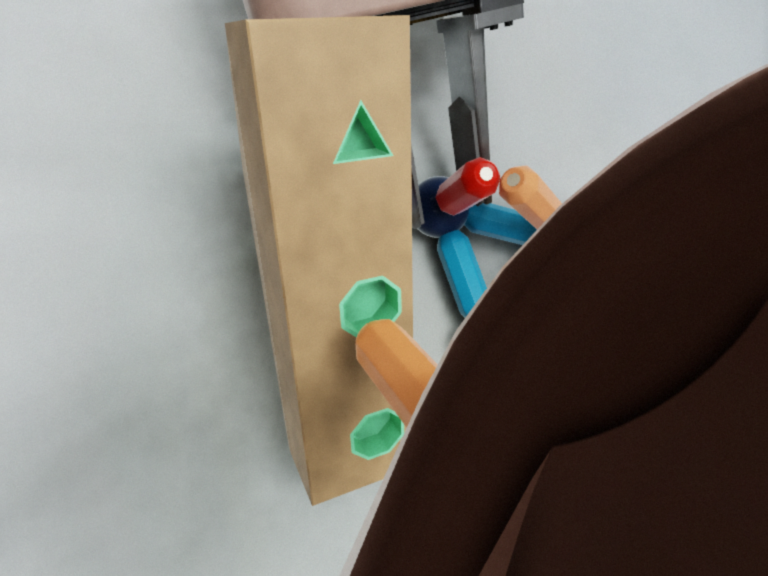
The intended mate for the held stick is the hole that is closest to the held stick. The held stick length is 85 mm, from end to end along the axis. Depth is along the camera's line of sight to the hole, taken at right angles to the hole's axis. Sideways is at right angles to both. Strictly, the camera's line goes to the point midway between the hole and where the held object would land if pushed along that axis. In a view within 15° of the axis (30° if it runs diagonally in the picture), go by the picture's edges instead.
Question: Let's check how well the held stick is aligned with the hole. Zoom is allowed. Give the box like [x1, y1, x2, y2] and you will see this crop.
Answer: [250, 220, 460, 430]
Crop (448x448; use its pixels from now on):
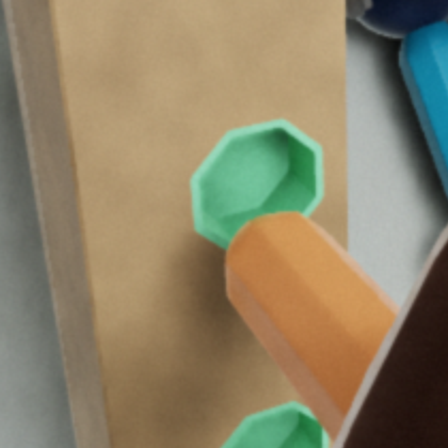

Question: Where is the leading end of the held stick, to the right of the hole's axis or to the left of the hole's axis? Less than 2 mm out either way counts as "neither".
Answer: left

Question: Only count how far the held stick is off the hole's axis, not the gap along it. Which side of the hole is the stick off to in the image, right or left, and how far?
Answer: Left, 5.9 mm

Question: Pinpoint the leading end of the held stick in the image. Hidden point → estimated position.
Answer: [261, 245]

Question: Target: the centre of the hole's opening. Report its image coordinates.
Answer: [259, 188]

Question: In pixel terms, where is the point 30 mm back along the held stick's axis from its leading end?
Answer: [348, 349]

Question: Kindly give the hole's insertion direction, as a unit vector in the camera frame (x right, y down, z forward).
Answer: [-0.41, -0.39, 0.82]

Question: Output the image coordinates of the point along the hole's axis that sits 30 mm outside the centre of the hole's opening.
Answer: [338, 273]

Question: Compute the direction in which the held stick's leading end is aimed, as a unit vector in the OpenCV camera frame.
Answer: [-0.42, -0.40, 0.82]

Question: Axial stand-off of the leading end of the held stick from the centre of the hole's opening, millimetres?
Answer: 15.2 mm

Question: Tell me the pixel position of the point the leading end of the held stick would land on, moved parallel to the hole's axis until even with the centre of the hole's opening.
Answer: [226, 203]

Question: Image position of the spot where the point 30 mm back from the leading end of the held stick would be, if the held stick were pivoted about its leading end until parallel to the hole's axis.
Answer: [348, 348]

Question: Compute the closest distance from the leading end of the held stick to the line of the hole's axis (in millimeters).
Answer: 6.3 mm
